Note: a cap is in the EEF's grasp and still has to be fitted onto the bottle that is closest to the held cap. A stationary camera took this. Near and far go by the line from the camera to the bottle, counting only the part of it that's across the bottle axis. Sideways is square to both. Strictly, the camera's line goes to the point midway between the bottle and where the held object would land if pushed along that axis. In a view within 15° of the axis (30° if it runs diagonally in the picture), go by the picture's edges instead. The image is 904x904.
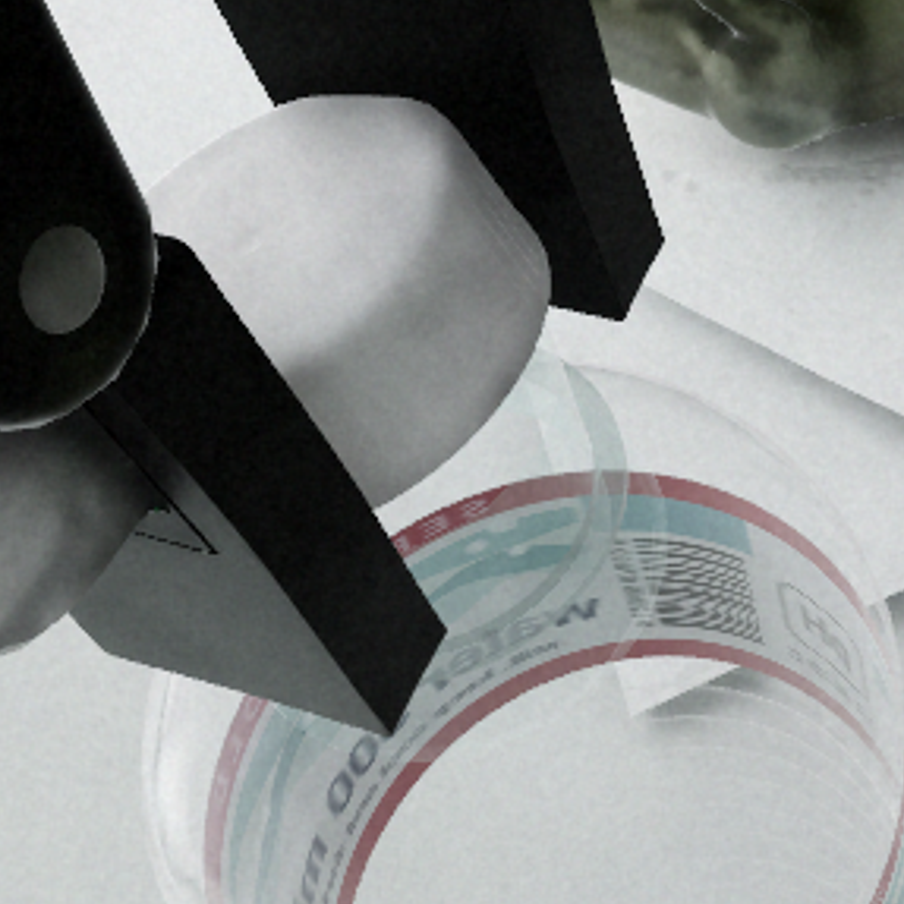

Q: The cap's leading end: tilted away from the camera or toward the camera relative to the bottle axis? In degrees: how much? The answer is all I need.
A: Toward, 12 degrees
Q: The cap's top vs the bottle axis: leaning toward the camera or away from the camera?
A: Away
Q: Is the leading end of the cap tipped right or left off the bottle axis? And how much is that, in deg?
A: Right, 11 degrees
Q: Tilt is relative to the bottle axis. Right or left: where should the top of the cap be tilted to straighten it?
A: right
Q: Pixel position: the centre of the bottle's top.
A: [422, 492]
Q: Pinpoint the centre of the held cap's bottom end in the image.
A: [352, 358]
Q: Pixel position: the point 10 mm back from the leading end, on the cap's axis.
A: [258, 253]
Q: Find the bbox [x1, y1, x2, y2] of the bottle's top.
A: [217, 331, 626, 679]
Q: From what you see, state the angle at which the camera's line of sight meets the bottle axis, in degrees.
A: 37 degrees
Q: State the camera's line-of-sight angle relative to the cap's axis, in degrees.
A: 55 degrees
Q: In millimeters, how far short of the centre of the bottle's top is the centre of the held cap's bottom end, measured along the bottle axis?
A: 16 mm
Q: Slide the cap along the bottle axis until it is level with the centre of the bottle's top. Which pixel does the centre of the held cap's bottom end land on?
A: [420, 491]
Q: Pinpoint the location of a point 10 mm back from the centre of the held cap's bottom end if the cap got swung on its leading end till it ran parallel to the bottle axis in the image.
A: [299, 256]
